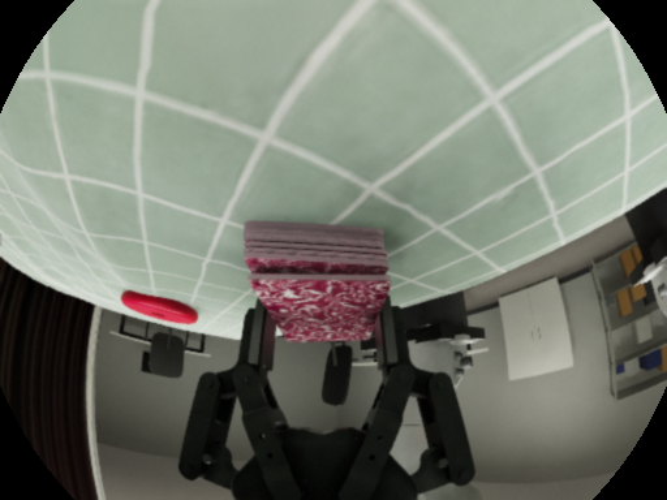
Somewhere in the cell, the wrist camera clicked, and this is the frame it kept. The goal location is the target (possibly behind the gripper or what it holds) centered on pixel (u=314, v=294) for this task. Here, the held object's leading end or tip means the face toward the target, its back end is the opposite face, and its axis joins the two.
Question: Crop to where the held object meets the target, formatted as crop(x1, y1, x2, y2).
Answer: crop(150, 110, 510, 470)
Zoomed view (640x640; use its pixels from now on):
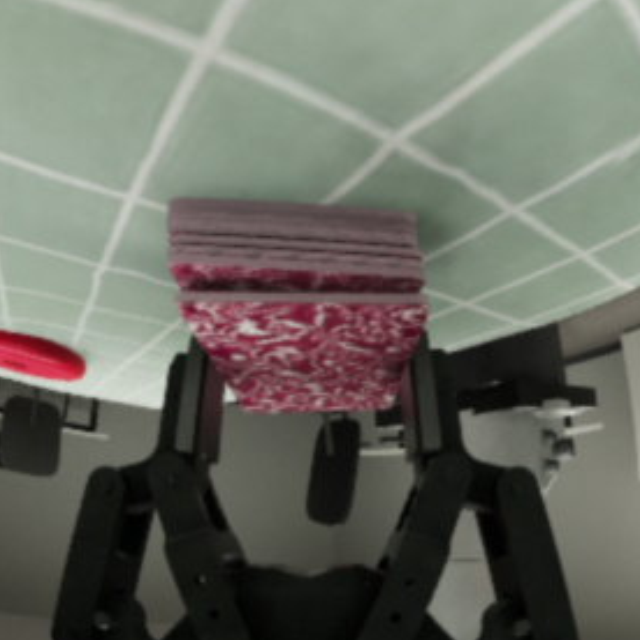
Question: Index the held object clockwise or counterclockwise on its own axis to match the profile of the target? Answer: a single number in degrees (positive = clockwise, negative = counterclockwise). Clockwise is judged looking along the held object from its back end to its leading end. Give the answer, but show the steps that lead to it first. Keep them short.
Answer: Across its leading end, its midline runs from (216, 361) to (405, 360)
Matched to the target, that would run from (214, 357) to (402, 365)
So it's rolled about 7° counterclockwise
Final answer: 7
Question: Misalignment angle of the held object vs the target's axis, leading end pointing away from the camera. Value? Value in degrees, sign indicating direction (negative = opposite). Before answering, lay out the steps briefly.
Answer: If it were straight, the held object would be seen about 77° from end-on
It's seen about 68° from end-on
Its back end leans 77 - 68 = 9° closer to the camera, so its leading end points farther from the camera
Final answer: 9
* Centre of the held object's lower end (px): (309, 362)
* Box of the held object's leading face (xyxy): [176, 288, 417, 403]
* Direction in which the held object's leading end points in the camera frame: [0.00, -0.81, 0.59]
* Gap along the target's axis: 9.8 mm
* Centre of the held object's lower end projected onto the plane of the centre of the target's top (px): (309, 332)
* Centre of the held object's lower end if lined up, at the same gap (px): (291, 359)
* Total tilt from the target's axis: 9 deg
